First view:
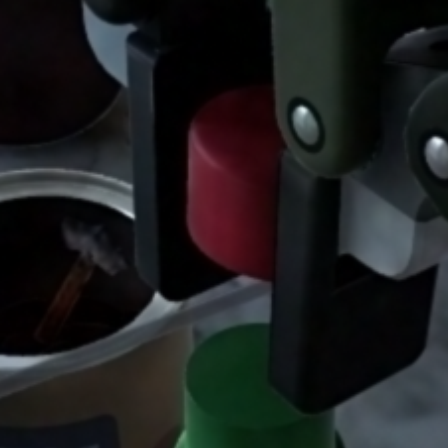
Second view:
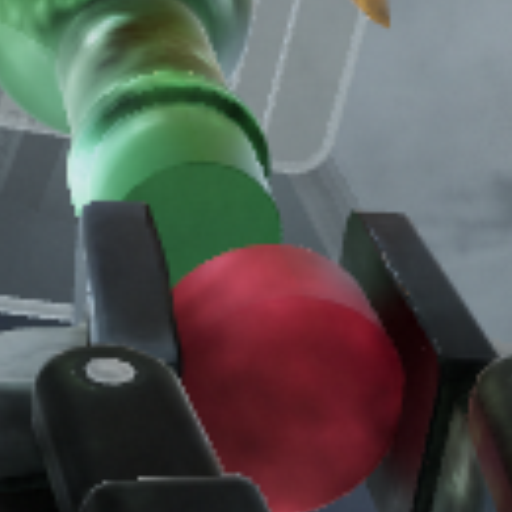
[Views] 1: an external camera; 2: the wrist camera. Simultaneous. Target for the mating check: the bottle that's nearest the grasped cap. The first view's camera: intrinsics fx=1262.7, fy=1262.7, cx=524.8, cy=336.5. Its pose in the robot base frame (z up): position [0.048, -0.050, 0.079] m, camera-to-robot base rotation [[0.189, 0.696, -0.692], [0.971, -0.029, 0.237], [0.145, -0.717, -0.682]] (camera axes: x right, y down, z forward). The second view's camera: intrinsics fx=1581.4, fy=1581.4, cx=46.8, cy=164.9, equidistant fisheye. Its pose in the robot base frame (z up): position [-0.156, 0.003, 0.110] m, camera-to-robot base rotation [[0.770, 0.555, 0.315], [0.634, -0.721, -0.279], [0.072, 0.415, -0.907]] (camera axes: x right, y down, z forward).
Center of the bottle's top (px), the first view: [261, 373]
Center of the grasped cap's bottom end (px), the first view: [285, 226]
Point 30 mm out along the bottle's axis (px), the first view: [261, 206]
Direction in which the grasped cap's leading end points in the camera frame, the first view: [-0.19, 0.75, 0.63]
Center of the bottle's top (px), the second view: [194, 244]
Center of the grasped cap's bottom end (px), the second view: [259, 351]
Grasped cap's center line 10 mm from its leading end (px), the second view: [279, 398]
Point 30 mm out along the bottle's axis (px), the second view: [240, 381]
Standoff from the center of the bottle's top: 27 mm
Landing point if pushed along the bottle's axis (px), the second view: [215, 229]
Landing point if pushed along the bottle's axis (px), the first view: [282, 376]
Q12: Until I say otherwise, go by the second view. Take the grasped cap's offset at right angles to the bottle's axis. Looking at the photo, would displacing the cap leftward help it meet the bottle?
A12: Yes
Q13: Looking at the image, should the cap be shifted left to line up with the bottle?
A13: Yes
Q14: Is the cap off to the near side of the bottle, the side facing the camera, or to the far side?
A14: near
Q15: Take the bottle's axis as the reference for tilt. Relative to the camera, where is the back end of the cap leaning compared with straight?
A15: Toward the camera
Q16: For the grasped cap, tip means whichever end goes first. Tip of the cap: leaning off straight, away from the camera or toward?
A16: Away
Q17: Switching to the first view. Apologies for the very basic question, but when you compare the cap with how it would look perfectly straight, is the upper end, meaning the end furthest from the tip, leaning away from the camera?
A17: Yes
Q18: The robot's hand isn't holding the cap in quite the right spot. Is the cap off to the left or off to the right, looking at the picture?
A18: It's off to the right.
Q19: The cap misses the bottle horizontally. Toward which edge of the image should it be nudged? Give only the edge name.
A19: left
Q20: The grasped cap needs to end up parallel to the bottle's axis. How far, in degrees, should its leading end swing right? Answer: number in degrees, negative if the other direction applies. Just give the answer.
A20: 3
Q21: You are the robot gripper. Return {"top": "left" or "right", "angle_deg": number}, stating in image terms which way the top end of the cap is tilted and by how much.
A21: {"top": "right", "angle_deg": 3}
